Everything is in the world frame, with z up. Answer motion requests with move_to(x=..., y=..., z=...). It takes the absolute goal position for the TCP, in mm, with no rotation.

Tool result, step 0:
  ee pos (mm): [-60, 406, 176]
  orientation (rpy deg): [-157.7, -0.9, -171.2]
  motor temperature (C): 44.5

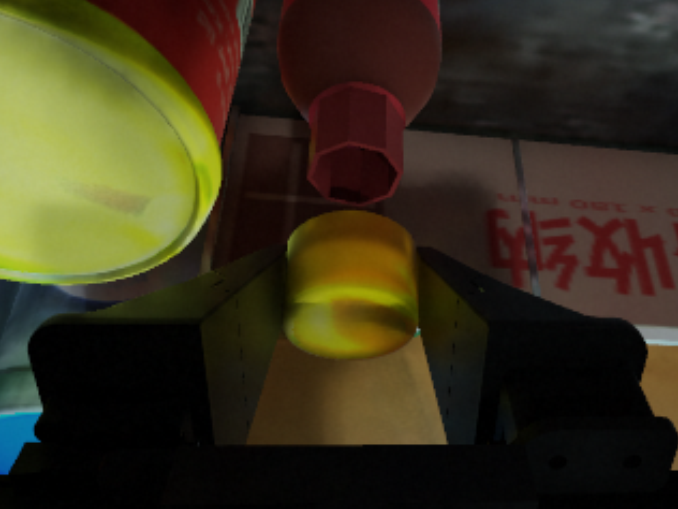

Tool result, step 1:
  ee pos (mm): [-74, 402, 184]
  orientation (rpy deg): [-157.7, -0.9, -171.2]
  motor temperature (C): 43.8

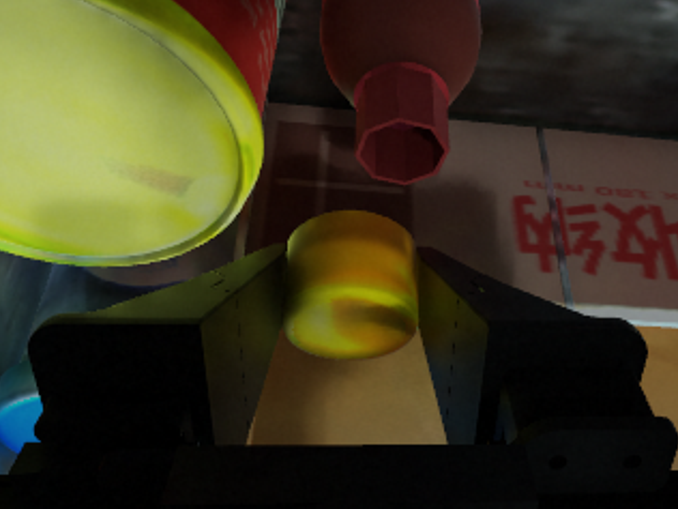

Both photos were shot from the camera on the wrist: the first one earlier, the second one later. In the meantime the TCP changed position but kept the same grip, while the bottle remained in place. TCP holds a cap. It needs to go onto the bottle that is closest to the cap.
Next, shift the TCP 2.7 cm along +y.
move_to(x=-74, y=429, z=184)
